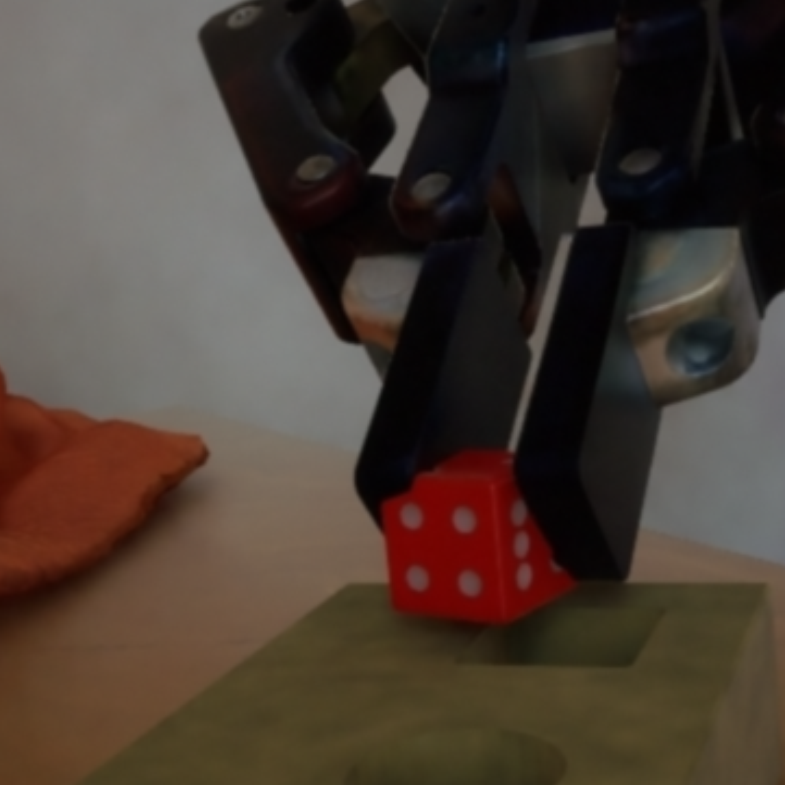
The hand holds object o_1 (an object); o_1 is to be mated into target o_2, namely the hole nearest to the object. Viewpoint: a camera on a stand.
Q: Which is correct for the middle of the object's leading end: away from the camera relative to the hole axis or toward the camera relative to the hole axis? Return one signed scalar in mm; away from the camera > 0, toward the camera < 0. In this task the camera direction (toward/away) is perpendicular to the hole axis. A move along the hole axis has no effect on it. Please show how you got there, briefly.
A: Lower end at (486, 599), hole at (563, 635)
Gap along the axis ≈ 3.1 mm
Pushed straight in, it lands at (489, 626)
Its miss has a component of 15.4 px away from the camera
Scale that way ≈ 2.85 px/mm
Offset = 15.4 / 2.85 = 5.4 mm
Answer: 5.4

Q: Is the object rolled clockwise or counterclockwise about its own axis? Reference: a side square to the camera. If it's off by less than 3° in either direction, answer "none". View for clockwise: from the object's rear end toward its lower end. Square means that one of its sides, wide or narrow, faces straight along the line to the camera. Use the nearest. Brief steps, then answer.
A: Across its lower end, its midline runs from (430, 593) to (545, 606)
Square to the camera, that would run from (417, 605) to (555, 593)
So it's rolled about 35° clockwise
Answer: Clockwise

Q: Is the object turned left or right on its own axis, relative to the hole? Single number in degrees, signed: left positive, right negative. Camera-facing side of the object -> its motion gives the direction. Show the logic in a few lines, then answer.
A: Across its lower end, its midline runs from (430, 593) to (545, 606)
Matched to the hole, that would run from (421, 599) to (553, 600)
So it's rolled about 16° left
Answer: 16

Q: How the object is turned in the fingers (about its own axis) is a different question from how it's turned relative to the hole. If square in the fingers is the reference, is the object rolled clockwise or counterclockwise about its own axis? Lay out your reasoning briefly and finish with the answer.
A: Across its lower end, its midline runs from (430, 593) to (545, 606)
Square in the fingers, that would run from (422, 597) to (552, 601)
So it's rolled about 12° clockwise
Answer: Clockwise

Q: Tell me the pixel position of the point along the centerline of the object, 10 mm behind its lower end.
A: (478, 512)

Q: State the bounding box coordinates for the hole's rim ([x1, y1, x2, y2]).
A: [450, 607, 667, 667]

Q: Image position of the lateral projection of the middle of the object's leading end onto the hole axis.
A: (560, 607)

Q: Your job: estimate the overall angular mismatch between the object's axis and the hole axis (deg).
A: 1°
